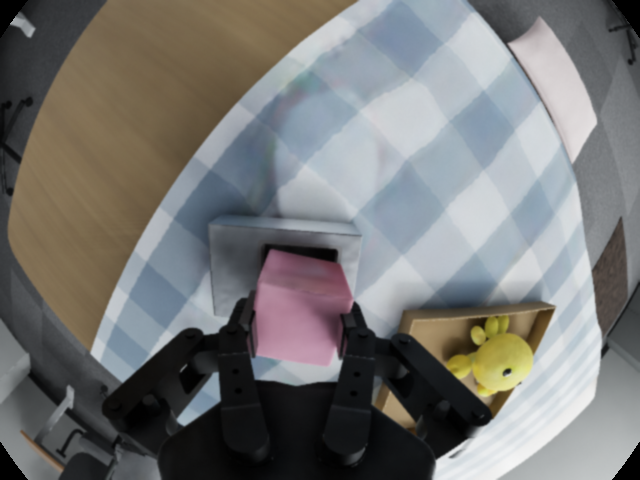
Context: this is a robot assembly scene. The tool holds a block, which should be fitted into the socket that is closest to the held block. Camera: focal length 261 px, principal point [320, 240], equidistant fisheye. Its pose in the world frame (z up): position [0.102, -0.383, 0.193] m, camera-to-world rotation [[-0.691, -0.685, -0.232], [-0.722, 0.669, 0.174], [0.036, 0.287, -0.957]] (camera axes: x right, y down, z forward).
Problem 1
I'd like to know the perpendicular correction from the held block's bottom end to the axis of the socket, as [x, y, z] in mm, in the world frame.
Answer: [3.8, -2.9, 0.0]
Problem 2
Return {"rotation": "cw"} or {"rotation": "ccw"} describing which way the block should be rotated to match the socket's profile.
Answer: {"rotation": "ccw"}
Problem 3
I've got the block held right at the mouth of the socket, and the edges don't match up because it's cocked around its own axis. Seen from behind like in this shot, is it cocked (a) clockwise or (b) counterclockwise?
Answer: a
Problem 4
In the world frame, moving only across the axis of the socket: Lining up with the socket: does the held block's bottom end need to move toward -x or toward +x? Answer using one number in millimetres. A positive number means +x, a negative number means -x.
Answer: 3.8
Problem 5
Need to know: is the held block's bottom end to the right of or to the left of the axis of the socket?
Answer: Right
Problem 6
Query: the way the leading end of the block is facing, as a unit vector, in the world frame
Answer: [0.01, 0.02, -1.00]
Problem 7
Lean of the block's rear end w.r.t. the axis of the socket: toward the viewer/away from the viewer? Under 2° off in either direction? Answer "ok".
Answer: ok
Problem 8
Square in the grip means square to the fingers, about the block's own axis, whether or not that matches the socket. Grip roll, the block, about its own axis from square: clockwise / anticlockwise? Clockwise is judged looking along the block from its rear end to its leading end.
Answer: Clockwise
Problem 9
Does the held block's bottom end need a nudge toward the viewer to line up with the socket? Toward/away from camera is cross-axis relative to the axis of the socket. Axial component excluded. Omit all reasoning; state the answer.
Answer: Yes
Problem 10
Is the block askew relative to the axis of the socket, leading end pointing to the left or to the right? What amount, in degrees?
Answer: Left, 1°
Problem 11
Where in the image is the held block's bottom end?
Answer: [298, 288]
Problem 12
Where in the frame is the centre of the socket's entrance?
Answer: [297, 281]
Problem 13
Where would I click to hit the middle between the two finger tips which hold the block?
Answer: [297, 309]
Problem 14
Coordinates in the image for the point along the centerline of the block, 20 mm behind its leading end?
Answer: [298, 302]
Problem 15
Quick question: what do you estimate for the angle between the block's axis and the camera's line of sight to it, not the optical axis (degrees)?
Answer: 27°
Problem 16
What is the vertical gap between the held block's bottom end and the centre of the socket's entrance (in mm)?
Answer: 0.7 mm
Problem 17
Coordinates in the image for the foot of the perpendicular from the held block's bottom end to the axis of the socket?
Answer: [297, 281]
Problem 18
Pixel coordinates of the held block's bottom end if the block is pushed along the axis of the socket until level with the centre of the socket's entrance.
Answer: [298, 287]
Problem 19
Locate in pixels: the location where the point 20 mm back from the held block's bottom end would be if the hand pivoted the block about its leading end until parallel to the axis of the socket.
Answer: [297, 302]
